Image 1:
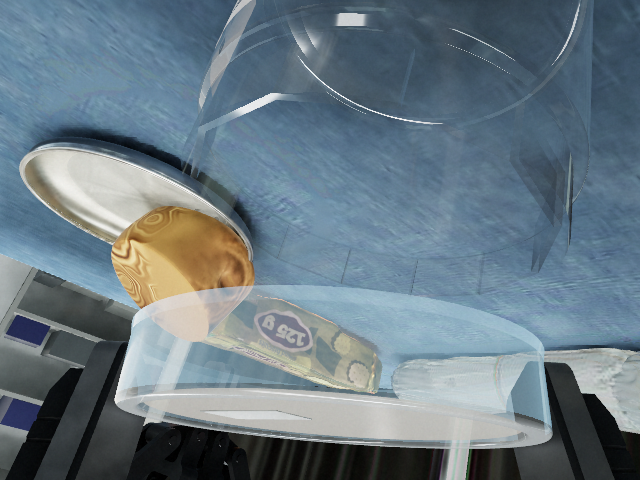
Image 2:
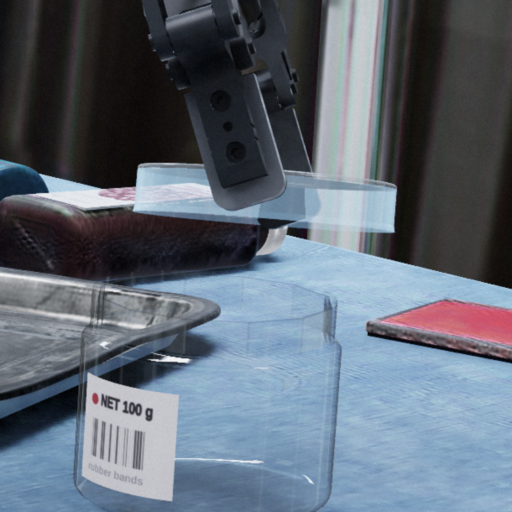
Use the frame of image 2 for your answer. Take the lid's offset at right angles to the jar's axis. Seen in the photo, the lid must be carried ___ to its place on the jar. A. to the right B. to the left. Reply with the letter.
B
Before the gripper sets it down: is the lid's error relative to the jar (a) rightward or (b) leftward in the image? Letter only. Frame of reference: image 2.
a
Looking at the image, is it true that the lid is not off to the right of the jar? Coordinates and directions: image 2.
No
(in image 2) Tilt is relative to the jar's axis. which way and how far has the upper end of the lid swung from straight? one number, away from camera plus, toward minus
+11°
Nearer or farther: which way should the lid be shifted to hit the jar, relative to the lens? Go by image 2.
Farther
